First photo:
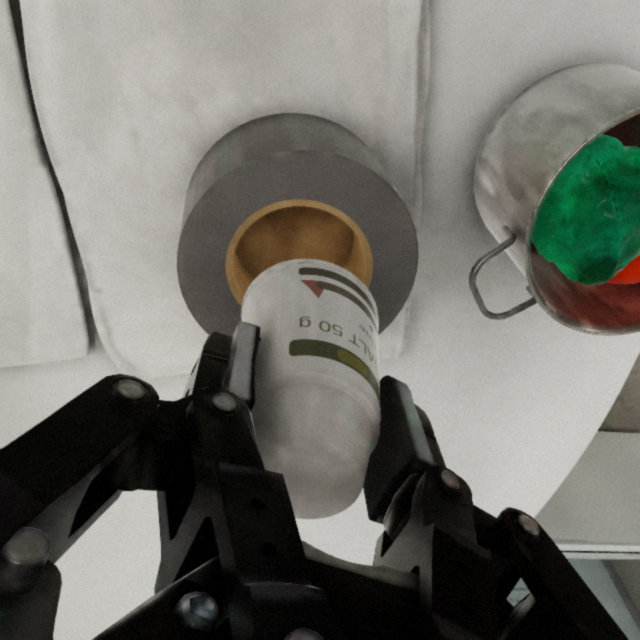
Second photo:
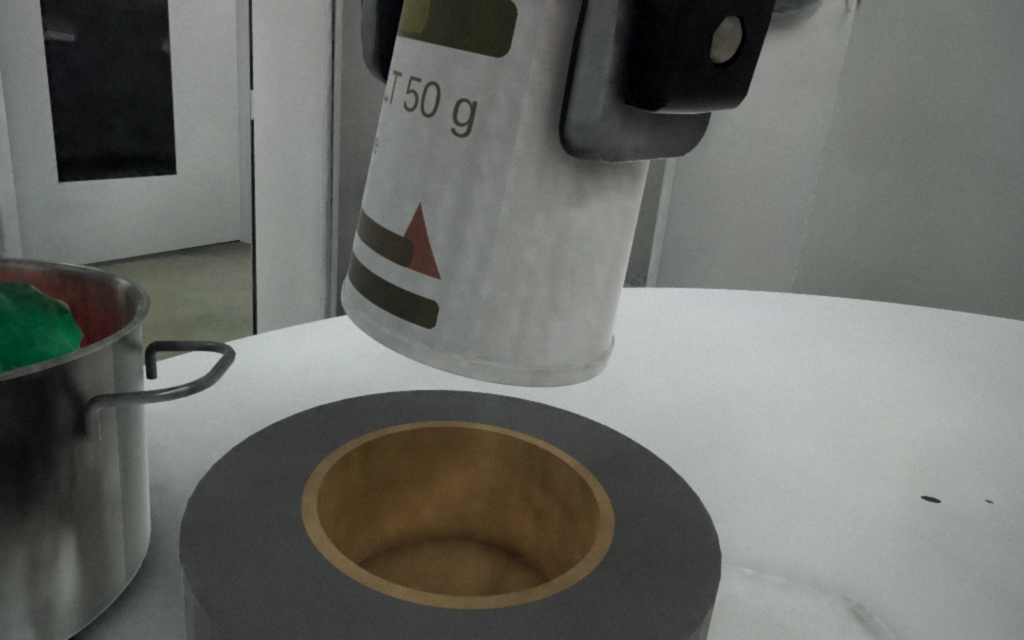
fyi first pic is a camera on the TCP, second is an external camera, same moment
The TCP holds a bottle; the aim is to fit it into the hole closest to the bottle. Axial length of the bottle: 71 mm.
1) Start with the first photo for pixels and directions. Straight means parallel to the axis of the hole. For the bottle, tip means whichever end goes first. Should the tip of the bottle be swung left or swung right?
It should be swung left.
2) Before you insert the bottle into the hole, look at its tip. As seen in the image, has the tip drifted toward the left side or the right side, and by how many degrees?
The right side, 8 degrees
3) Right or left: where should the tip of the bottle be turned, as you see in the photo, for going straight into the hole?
left
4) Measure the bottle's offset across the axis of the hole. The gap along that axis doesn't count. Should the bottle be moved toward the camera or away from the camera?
toward the camera
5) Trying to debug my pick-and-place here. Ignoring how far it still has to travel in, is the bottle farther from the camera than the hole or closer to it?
Farther
